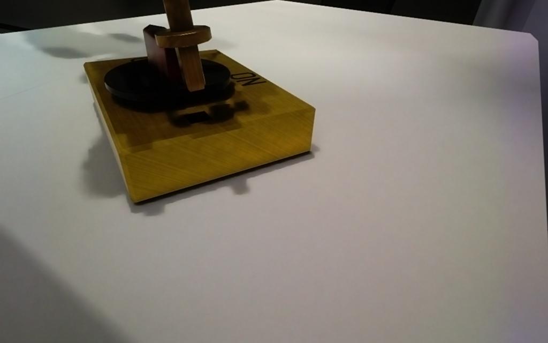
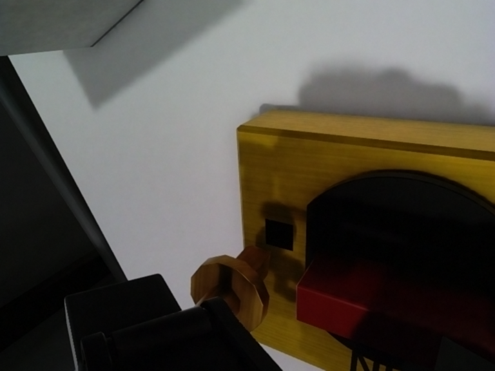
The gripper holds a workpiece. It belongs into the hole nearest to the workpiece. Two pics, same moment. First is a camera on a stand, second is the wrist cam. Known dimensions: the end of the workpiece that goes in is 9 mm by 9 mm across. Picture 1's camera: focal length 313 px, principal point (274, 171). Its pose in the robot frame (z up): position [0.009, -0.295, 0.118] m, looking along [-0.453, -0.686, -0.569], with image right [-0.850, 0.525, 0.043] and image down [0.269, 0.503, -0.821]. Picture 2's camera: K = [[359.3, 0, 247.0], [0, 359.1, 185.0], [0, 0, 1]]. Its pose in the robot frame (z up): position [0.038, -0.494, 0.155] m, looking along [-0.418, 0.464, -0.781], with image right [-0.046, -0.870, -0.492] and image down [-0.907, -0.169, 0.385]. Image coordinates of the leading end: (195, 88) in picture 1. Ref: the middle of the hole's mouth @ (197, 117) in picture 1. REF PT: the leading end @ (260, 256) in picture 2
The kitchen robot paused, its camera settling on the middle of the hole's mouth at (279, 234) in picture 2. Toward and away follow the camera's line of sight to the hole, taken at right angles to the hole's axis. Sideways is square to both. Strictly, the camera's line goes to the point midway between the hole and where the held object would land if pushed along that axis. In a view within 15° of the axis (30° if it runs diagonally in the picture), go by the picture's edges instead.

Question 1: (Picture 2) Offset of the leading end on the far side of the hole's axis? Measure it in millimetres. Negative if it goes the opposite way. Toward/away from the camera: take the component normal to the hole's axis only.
0
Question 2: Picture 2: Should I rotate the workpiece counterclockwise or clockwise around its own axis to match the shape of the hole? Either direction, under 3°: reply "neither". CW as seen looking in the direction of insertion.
Counterclockwise
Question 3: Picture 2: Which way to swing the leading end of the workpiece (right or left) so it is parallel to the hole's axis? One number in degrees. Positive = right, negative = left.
0.9
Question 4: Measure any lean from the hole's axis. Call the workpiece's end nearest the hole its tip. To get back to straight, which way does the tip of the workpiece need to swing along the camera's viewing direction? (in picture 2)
Toward the camera
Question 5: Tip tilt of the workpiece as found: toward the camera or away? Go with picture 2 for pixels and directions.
As found, the tip is tilted 7.3° away from the camera.
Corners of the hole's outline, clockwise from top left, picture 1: (184, 115), (203, 111), (211, 119), (191, 123)
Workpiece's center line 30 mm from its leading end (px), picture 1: (180, 22)
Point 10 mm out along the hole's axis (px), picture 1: (196, 99)
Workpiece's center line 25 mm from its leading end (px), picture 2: (227, 296)
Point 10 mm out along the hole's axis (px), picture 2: (267, 248)
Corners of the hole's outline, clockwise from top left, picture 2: (266, 220), (291, 226), (291, 249), (267, 242)
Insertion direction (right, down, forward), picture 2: [0.49, -0.38, 0.78]
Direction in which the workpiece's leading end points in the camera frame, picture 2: [0.42, -0.31, 0.85]
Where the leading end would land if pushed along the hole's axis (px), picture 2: (278, 235)
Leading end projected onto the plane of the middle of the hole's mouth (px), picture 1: (198, 117)
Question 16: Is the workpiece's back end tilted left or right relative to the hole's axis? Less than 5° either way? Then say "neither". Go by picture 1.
Left
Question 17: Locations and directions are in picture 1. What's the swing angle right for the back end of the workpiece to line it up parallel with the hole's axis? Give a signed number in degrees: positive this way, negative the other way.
6.8
